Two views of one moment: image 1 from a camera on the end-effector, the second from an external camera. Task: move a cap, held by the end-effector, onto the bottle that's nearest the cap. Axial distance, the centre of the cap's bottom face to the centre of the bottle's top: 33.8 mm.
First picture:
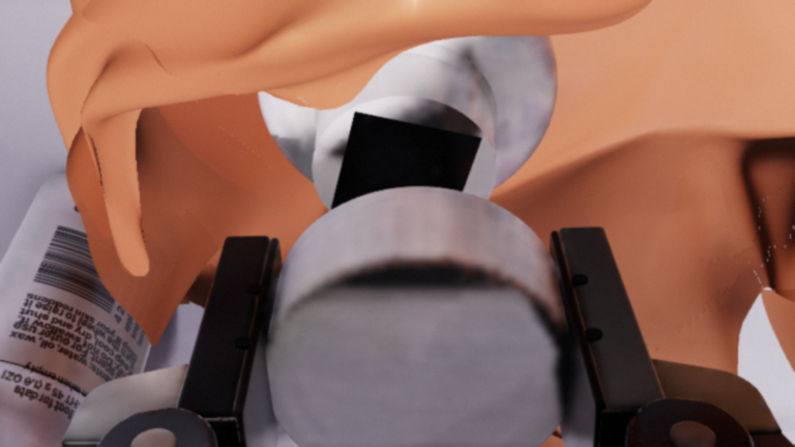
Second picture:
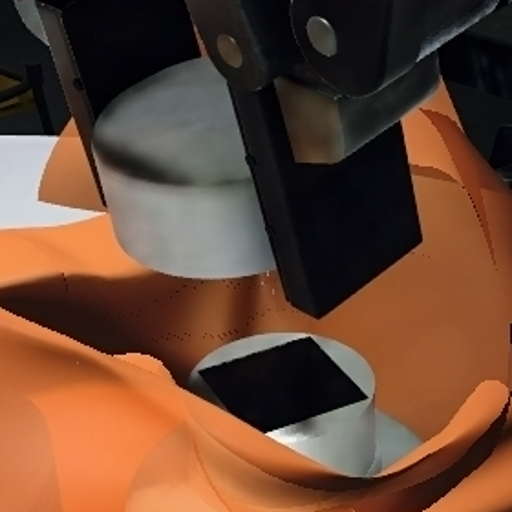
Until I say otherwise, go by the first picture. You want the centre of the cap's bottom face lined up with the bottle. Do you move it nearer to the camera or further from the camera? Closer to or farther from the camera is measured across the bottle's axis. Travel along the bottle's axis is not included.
further
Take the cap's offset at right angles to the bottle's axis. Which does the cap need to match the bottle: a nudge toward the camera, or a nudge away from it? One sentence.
It needs a nudge away from the camera.
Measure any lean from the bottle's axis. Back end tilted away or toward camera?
toward
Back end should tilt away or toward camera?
away
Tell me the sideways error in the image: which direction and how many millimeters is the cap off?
Right, 2.7 mm
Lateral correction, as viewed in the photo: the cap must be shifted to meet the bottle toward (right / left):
Left
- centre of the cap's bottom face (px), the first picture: (418, 307)
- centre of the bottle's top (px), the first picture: (404, 173)
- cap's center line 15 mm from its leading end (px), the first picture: (419, 383)
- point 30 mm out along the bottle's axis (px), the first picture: (399, 303)
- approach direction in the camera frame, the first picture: [0.03, -0.66, 0.75]
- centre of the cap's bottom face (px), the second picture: (241, 201)
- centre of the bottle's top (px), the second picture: (279, 384)
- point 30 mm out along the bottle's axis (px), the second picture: (270, 222)
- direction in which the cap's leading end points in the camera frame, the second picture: [0.15, 0.79, 0.59]
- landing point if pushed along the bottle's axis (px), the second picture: (254, 385)
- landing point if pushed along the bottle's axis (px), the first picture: (420, 158)
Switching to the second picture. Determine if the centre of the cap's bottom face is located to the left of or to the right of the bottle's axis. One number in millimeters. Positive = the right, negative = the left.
-4.1
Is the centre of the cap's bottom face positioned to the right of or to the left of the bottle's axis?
left
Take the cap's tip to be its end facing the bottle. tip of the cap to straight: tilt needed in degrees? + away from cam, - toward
-4°
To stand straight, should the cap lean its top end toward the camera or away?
away
